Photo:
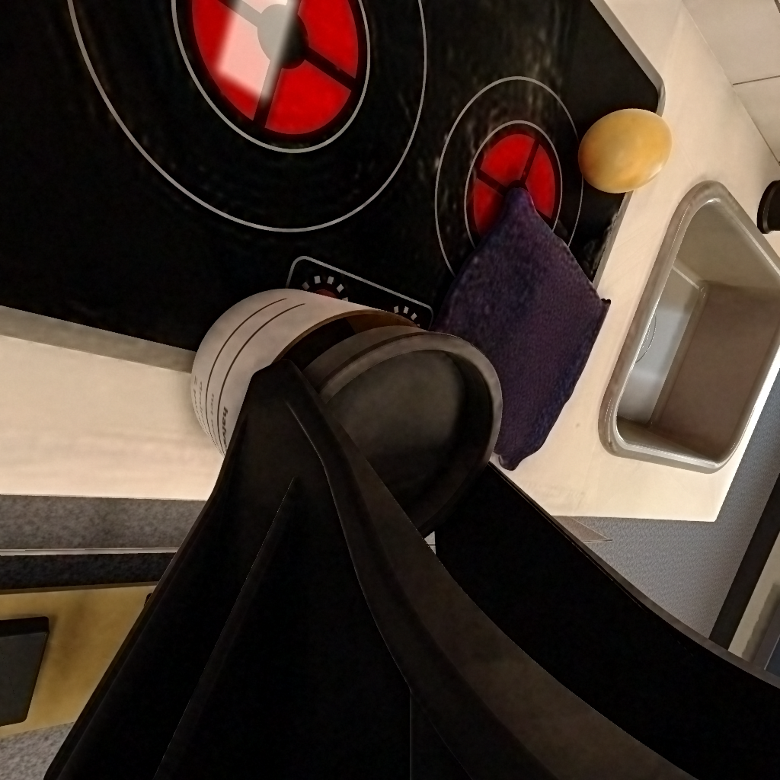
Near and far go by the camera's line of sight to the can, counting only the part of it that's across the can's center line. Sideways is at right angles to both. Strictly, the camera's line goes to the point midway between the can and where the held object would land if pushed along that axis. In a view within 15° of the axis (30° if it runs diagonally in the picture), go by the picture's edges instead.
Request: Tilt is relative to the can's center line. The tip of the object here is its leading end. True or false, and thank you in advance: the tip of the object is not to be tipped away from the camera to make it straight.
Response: False
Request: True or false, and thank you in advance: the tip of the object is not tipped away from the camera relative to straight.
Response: True
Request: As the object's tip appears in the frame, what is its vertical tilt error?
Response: Tip tilted up
